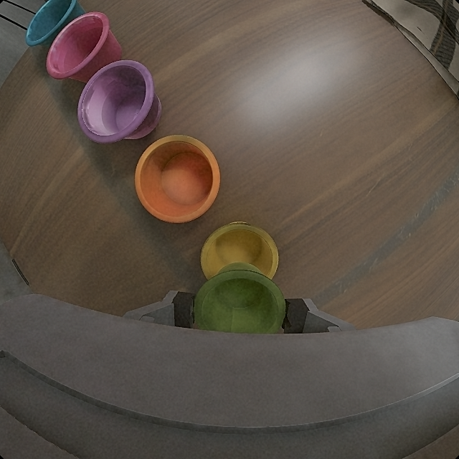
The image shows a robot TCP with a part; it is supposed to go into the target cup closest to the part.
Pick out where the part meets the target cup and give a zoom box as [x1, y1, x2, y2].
[140, 200, 290, 350]
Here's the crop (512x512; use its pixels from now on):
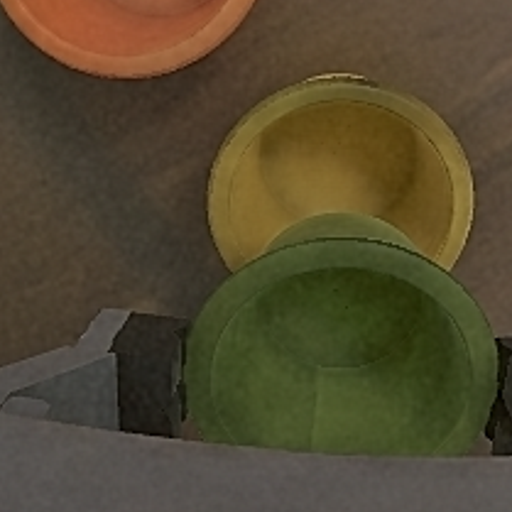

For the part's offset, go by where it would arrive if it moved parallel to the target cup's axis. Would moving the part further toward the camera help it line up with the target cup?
Yes

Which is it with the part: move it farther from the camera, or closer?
Move it closer to the camera, 14.7 mm.

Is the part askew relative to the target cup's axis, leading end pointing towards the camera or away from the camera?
away

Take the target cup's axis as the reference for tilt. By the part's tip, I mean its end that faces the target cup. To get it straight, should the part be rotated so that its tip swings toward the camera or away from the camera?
Toward the camera

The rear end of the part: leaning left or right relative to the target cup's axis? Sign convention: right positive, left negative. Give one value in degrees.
-1

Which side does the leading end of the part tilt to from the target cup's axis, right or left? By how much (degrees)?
right, 1°

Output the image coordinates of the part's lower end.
[341, 295]

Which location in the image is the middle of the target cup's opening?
[340, 211]

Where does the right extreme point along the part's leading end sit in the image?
[431, 291]

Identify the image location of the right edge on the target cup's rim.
[453, 206]

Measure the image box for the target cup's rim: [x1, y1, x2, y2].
[228, 102, 452, 309]

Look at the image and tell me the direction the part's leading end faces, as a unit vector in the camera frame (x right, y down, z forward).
[0.04, -0.15, 0.99]

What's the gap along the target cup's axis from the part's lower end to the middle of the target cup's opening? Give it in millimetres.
9.3 mm

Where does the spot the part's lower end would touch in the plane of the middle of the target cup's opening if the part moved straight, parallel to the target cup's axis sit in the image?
[340, 275]

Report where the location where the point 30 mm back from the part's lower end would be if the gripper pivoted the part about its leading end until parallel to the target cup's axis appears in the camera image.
[343, 380]

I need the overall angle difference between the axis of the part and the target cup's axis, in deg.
5°
